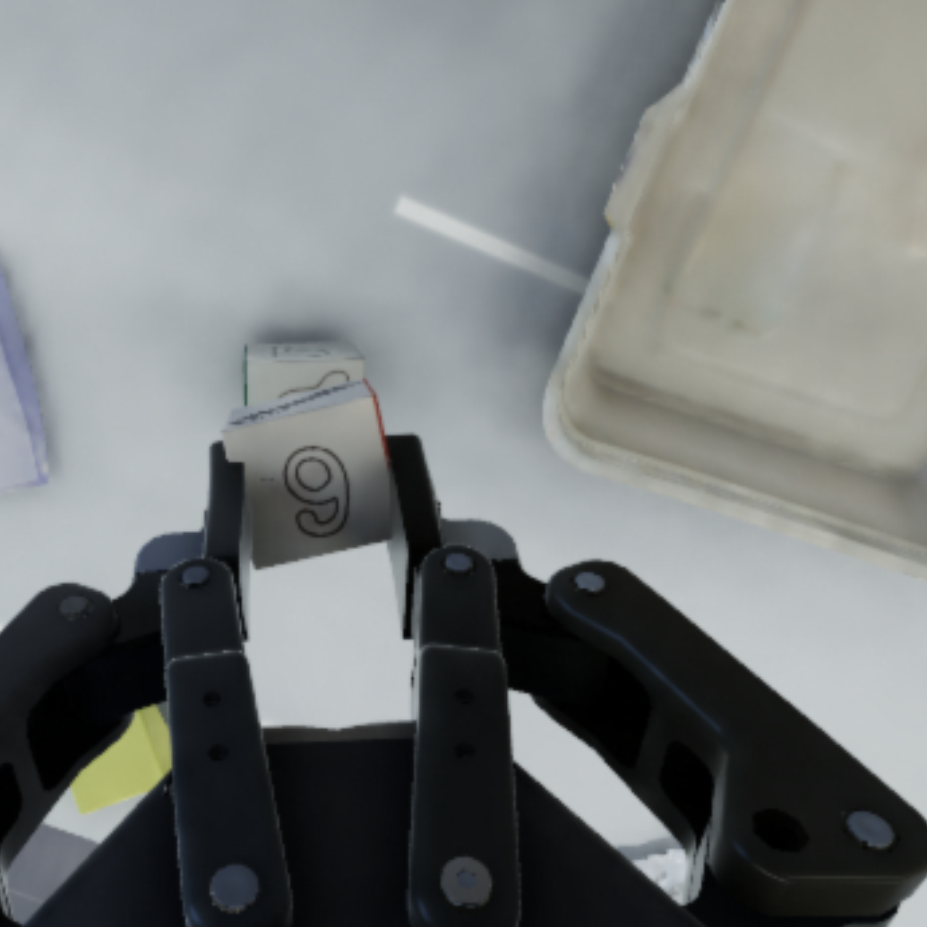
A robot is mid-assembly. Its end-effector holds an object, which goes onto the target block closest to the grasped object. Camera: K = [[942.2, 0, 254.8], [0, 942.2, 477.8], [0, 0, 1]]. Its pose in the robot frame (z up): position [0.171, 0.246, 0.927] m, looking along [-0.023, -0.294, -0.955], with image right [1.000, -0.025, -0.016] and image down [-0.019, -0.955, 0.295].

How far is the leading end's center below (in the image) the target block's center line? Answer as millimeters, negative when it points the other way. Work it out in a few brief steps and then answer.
Leading end at (311,456), target block at (304,416)
Gap along the axis ≈ 35.3 mm
Pushed straight on, it lands at (305,419)
Its miss has a component of 2.8 px toward the bottom of the picture
Scale that way ≈ 3.75 px/mm
Offset = 2.8 / 3.75 = 0.7 mm
Answer: 0.7
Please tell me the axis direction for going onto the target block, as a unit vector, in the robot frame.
[0.00, 0.00, -1.00]
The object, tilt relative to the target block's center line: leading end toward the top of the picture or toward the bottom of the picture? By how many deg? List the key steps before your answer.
Leading end at (311,456)
20 mm back along its center line: (314,473)
If it were straight, that would be at (315,483)
The difference has a component of 9.4 px toward the top of the picture
At about 4.7 px/mm, that's 9.4 / 4.7 = 2.0 mm
Its tail end leans asin(2.0 / 20) = 6° that way, so its leading end points toward the bottom of the picture
Answer: Down, 6 degrees
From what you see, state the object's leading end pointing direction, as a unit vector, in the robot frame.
[0.01, -0.10, -0.99]
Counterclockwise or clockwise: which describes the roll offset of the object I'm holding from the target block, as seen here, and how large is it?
Counterclockwise, 12°.
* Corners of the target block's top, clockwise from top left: (242,360), (366,358), (365,470), (245,473)
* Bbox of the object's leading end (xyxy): [229, 377, 392, 532]
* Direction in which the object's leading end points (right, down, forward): [0.03, -0.20, 0.98]
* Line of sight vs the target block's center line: 14 degrees
